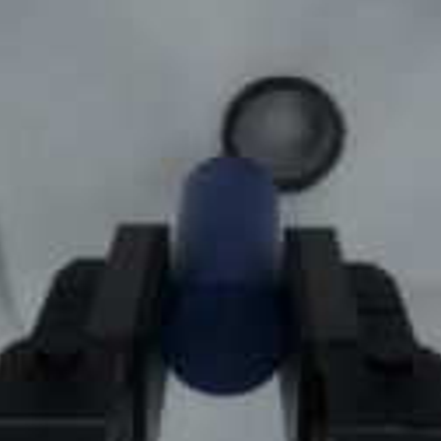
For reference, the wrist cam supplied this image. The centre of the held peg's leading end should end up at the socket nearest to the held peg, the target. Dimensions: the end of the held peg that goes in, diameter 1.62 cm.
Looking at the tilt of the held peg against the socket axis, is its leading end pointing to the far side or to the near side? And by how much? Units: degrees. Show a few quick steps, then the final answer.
If it were straight, the held peg would be seen about 22° from end-on
It's seen about 20° from end-on
Its rear end leans 22 - 20 = 2° to the near side, so its leading end points to the far side
So: far side, 2°
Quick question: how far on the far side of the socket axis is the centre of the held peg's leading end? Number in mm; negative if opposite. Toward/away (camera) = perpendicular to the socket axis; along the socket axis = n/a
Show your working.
Leading end at (229, 200), socket at (283, 136)
Gap along the axis ≈ 19.1 mm
Pushed straight in, it lands at (229, 160)
Its miss has a component of 21.4 px to the far side
Scale that way ≈ 5.29 px/mm
Offset = 21.4 / 5.29 = 4.0 mm
So: 4.0
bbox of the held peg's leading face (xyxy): [180, 153, 278, 245]
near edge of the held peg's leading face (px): (226, 153)
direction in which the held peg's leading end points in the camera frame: [0.03, -0.34, 0.94]
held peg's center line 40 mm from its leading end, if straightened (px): (228, 312)
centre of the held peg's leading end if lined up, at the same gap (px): (288, 174)
